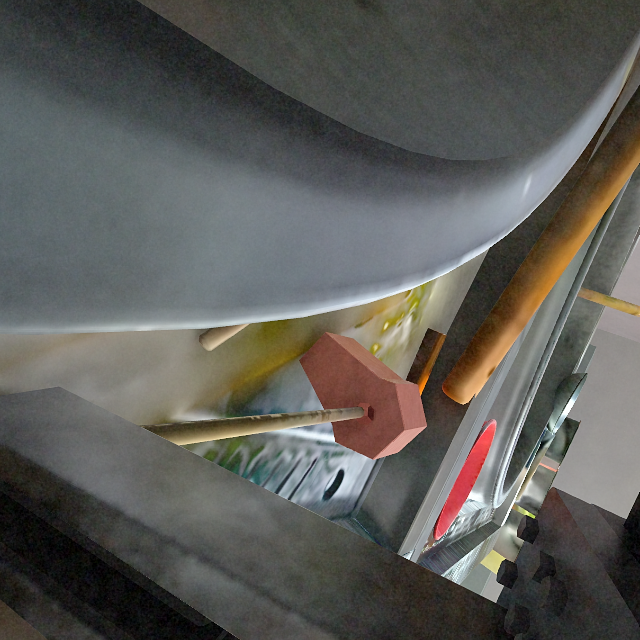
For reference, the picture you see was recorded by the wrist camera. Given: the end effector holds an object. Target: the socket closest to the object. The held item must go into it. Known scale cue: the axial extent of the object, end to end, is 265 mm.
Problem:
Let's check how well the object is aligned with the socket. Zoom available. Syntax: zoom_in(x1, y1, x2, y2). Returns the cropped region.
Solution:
zoom_in(310, 360, 410, 460)
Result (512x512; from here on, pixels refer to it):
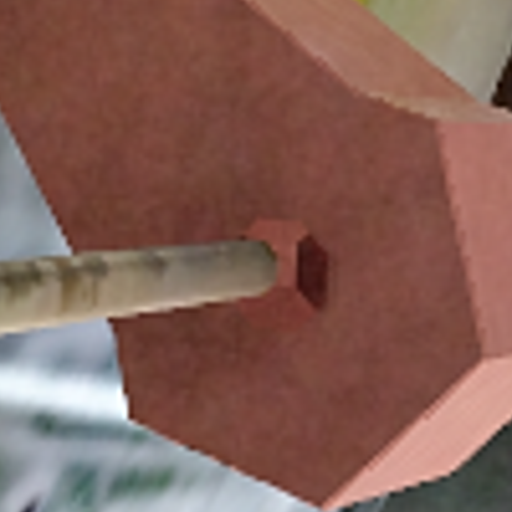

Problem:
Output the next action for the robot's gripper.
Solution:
It's lined up and straight, so guide it straight in.
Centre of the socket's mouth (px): [276, 274]
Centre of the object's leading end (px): [259, 265]
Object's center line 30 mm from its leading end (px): [81, 287]
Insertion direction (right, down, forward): [0.50, 0.14, 0.85]
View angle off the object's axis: 26°
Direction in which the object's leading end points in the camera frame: [0.52, 0.12, 0.85]
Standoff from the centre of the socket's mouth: 0.5 mm
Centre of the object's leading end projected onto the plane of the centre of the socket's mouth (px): [261, 265]
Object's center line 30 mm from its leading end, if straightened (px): [87, 279]
